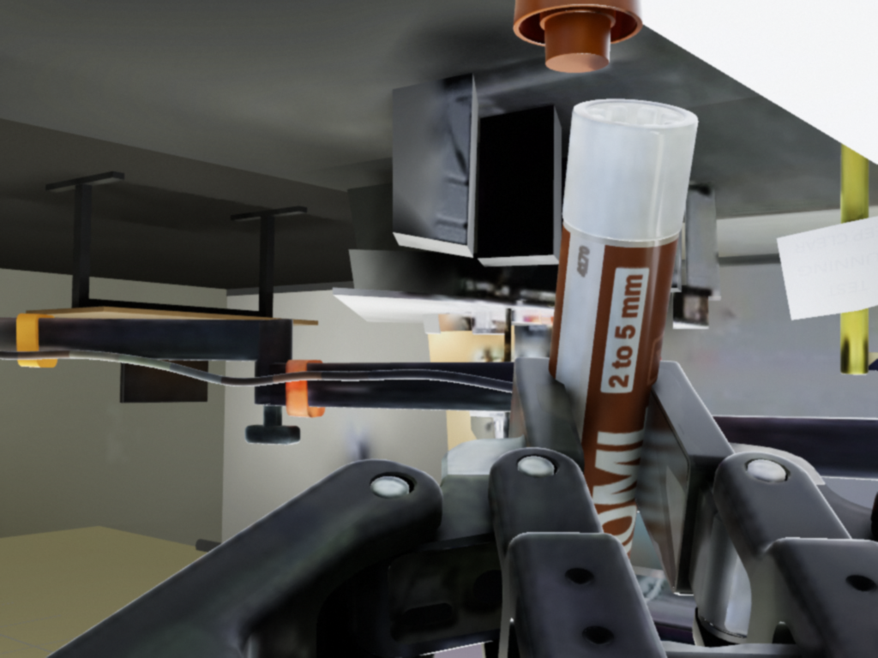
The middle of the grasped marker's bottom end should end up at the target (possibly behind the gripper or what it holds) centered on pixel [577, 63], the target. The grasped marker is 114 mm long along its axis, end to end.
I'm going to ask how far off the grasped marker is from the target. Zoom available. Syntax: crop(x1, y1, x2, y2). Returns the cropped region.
crop(480, 0, 830, 350)
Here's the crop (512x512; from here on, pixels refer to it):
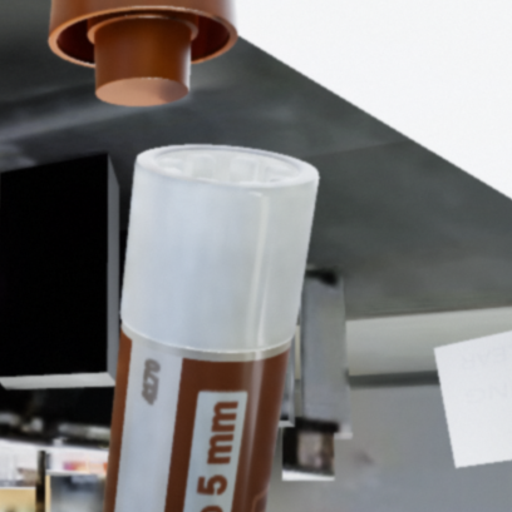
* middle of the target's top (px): (142, 92)
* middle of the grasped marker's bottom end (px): (226, 163)
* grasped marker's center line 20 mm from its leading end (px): (202, 355)
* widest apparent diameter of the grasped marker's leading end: 184 px
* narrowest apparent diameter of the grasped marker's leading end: 40 px
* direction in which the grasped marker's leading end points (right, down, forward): [0.04, -0.90, -0.43]
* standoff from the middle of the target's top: 7.4 mm
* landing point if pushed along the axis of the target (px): (227, 89)

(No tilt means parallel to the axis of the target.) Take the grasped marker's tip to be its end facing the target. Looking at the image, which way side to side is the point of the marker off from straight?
Right

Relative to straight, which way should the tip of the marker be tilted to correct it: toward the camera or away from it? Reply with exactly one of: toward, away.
away

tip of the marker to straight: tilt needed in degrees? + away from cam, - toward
+27°
